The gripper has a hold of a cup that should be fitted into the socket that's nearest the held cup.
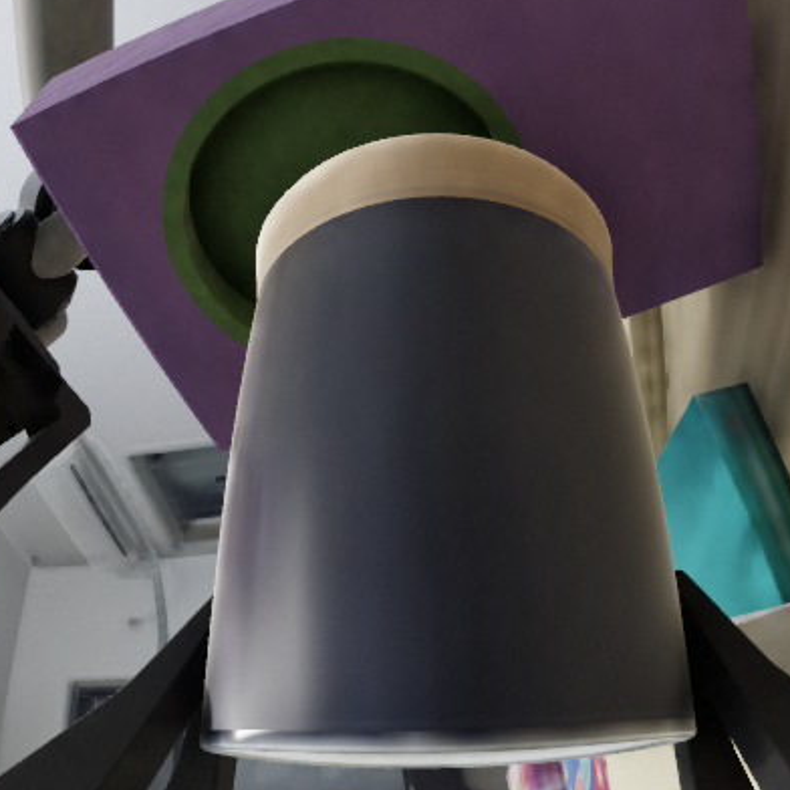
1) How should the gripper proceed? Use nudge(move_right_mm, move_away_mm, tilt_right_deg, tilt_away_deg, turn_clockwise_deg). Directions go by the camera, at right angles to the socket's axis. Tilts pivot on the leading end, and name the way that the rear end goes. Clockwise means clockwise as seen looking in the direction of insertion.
nudge(-17.0, -6.6, 10, -14, 0)
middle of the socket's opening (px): [351, 225]
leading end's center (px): [434, 268]
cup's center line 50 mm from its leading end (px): [440, 466]
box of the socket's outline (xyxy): [183, 62, 513, 355]
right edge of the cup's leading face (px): [608, 251]
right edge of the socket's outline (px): [516, 186]
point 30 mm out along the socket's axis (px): [362, 296]
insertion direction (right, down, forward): [-0.13, -0.55, 0.82]
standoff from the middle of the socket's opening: 16.8 mm
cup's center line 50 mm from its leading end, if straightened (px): [482, 422]
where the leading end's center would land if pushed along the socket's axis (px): [423, 231]
